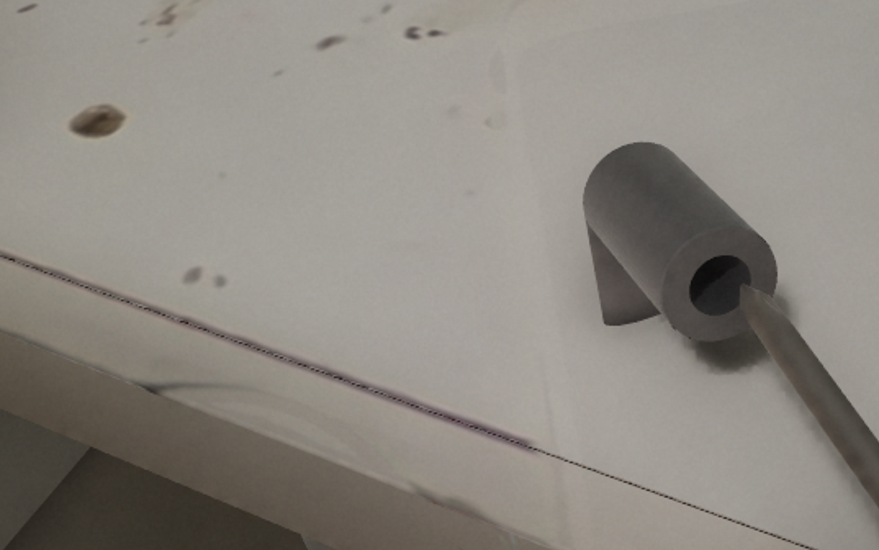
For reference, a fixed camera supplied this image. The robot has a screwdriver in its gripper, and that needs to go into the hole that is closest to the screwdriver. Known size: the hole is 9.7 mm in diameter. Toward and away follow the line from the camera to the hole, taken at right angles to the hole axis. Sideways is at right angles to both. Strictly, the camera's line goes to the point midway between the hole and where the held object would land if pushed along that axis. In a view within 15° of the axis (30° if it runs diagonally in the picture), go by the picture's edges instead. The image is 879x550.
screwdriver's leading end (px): x=742, y=285
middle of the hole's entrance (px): x=720, y=285
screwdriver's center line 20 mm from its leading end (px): x=809, y=377
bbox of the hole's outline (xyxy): [689, 255, 750, 315]
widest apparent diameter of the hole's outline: 66 px
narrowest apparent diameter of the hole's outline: 54 px
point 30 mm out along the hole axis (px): x=811, y=384
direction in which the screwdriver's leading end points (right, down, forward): [-0.35, -0.57, 0.74]
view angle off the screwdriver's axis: 48.5°
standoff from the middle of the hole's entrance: 5.7 mm
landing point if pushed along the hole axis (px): x=726, y=268

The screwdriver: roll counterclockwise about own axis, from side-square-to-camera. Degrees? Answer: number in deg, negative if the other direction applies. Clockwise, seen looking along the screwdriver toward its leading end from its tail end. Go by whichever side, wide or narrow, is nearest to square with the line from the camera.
+23.8

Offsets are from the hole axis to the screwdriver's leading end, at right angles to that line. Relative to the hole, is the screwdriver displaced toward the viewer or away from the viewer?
Toward the viewer

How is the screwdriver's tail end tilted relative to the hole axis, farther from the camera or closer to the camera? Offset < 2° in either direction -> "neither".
farther
